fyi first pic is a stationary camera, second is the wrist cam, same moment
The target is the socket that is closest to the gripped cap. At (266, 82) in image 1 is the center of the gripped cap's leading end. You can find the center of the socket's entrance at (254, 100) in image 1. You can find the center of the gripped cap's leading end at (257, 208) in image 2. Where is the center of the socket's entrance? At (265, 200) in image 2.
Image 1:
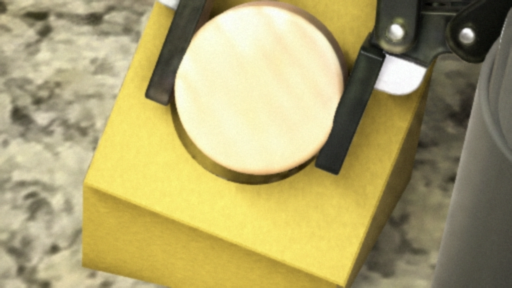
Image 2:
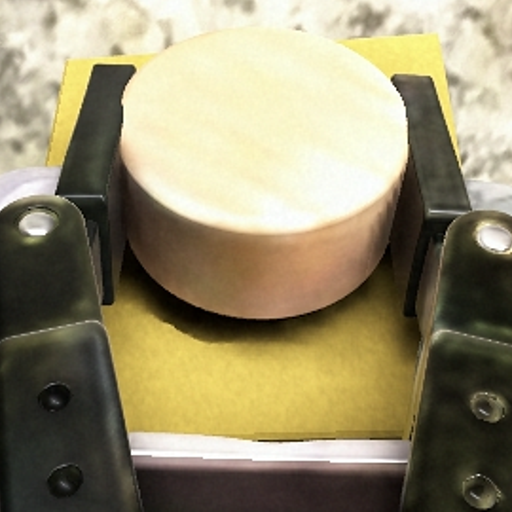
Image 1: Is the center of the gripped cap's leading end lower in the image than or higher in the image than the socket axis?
Higher

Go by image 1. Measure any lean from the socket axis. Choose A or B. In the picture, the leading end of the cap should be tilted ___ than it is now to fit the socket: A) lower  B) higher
A

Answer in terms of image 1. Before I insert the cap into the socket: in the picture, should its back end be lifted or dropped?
Lifted
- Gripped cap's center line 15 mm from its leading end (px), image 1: (261, 88)
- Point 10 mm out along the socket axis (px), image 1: (257, 101)
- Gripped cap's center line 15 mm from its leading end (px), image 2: (261, 147)
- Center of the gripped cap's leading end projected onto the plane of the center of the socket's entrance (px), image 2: (261, 228)
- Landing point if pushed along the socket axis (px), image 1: (264, 82)

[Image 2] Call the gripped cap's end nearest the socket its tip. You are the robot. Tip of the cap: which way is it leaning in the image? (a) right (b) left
b

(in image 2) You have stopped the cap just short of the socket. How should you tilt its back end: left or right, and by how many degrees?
Left, 10°
